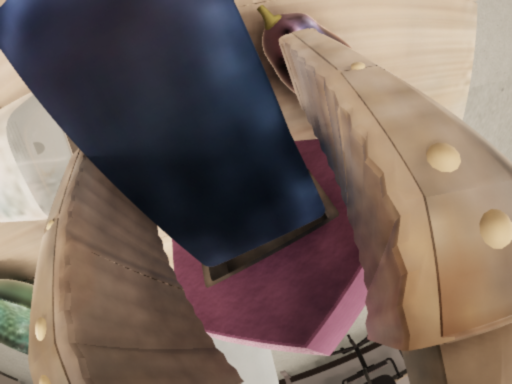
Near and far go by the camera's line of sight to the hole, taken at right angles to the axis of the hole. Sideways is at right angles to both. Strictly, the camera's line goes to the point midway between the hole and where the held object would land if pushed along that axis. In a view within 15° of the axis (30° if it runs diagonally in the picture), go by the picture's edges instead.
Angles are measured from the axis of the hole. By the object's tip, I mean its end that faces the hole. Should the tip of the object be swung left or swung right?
It should be swung right.
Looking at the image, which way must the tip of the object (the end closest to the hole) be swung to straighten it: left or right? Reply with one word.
right
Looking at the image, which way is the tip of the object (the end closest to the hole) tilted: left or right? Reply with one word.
left
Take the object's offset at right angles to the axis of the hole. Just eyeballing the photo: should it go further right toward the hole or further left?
It should go further left.
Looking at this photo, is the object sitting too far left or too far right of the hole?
It's sitting too far right.
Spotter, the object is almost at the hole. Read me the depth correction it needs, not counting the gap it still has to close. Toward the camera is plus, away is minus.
-2 mm
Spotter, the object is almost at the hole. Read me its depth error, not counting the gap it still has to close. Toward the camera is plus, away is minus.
+2 mm
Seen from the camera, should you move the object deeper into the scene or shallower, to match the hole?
Deeper
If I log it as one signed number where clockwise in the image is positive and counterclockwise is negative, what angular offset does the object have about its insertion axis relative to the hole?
2°
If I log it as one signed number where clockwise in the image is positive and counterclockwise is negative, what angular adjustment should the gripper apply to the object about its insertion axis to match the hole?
-2°
